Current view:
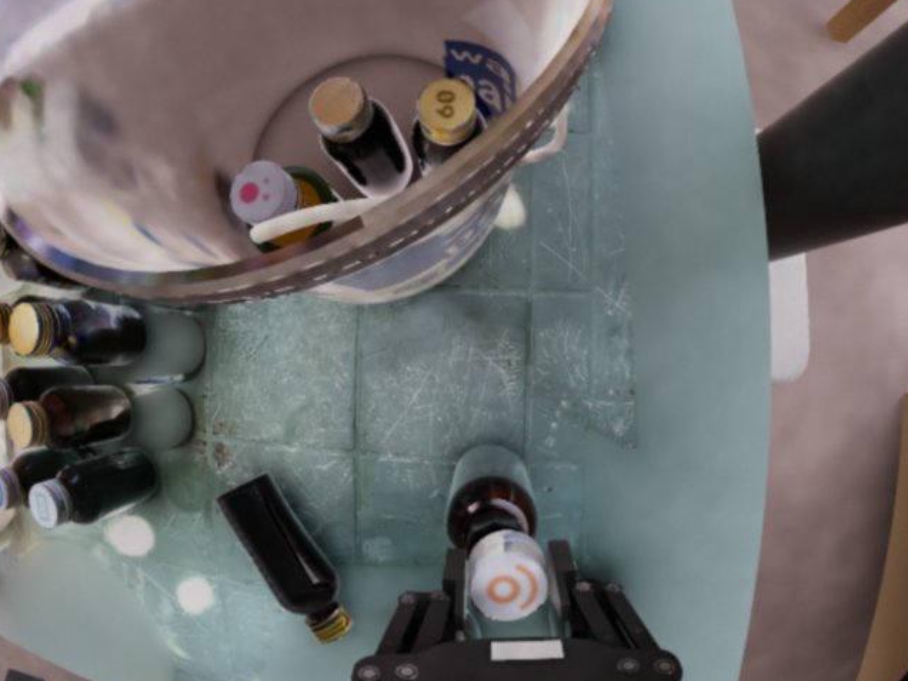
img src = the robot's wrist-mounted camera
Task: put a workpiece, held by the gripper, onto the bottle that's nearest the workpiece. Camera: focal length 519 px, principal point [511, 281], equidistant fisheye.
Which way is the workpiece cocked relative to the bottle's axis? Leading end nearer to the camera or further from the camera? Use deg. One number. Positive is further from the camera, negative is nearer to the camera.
0
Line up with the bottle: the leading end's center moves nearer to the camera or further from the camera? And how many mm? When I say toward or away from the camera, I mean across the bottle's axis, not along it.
Nearer, 1.8 mm
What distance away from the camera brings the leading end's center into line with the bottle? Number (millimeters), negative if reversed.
-1.8
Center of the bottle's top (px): [497, 550]
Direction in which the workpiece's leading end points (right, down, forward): [-0.06, 0.11, 0.99]
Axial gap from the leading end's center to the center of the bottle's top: 12.6 mm
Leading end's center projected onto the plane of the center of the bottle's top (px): [504, 553]
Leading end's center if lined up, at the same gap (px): [498, 562]
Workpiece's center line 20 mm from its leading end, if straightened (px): [508, 588]
